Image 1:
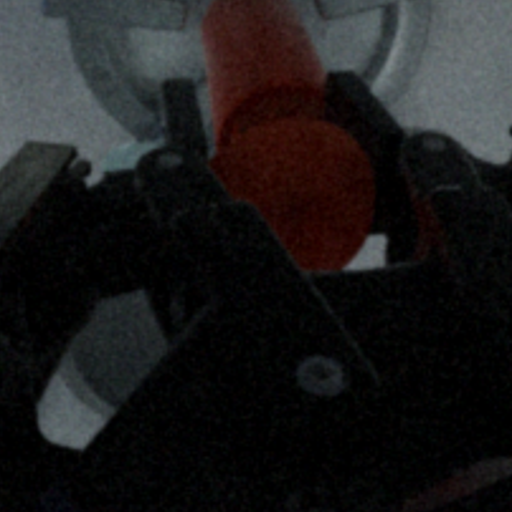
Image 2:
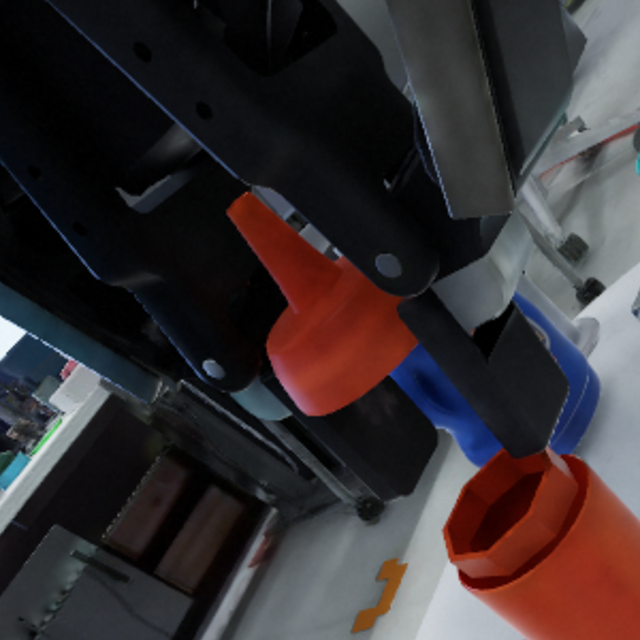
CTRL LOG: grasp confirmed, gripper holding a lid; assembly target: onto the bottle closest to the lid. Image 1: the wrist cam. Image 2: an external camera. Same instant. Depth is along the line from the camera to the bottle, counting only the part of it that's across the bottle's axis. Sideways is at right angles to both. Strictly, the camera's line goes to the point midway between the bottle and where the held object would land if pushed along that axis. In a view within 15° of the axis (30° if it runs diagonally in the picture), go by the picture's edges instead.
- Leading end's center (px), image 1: (284, 193)
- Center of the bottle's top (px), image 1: (287, 160)
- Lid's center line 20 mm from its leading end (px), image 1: (305, 262)
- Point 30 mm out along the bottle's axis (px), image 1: (300, 240)
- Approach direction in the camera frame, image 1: [0.10, -0.54, 0.83]
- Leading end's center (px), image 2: (372, 345)
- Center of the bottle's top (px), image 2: (495, 498)
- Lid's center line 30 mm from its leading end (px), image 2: (241, 218)
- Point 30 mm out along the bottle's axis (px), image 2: (375, 402)
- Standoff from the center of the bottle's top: 33.3 mm
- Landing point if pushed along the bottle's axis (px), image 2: (495, 450)
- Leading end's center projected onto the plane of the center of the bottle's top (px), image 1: (270, 108)

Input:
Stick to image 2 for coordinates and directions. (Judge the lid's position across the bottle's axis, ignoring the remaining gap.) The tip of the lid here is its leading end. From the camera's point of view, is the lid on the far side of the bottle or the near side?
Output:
The far side

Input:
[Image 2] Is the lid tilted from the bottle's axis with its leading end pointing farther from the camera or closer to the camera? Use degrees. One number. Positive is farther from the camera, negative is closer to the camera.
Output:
+4

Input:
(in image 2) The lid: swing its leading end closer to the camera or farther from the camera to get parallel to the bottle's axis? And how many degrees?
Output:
Closer, 4°

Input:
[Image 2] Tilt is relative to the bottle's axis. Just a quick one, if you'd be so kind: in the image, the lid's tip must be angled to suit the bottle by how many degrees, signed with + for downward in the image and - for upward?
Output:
-4°

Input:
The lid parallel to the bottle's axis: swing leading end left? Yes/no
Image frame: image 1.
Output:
No
